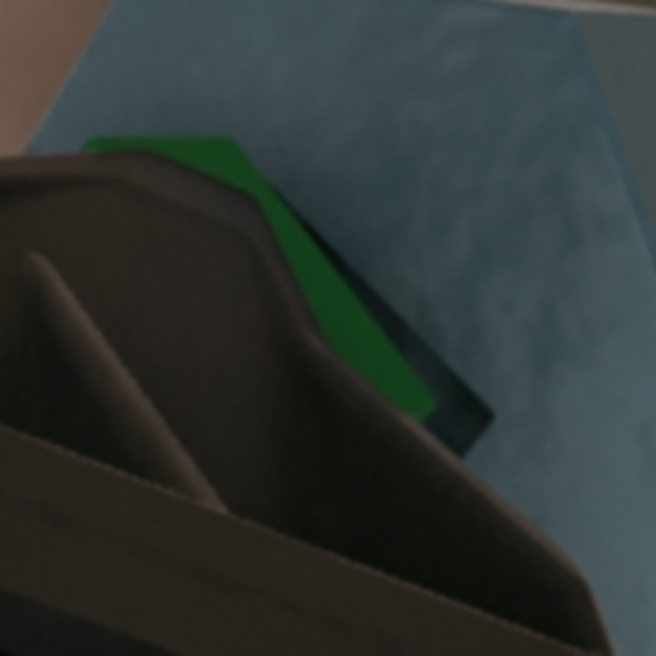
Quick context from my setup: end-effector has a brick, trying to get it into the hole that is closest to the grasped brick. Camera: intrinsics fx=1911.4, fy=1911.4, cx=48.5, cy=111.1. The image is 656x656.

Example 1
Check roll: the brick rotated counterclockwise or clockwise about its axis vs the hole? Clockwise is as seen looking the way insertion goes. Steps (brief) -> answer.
Across its leading end, its midline runs from [138, 249] to [329, 517]
Matched to the hole, that would run from [130, 261] to [339, 505]
So it's rolled about 6° clockwise
Final answer: clockwise
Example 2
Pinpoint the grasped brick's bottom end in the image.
[230, 377]
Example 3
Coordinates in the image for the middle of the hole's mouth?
[279, 414]
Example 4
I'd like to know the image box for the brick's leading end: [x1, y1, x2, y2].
[54, 133, 439, 621]
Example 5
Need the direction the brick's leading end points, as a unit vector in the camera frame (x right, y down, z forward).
[0.70, 0.00, 0.72]
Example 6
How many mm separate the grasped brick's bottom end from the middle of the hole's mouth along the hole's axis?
6.9 mm
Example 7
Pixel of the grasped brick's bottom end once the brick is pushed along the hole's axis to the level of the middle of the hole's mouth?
[274, 369]
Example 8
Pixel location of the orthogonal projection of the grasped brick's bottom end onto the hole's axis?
[235, 423]
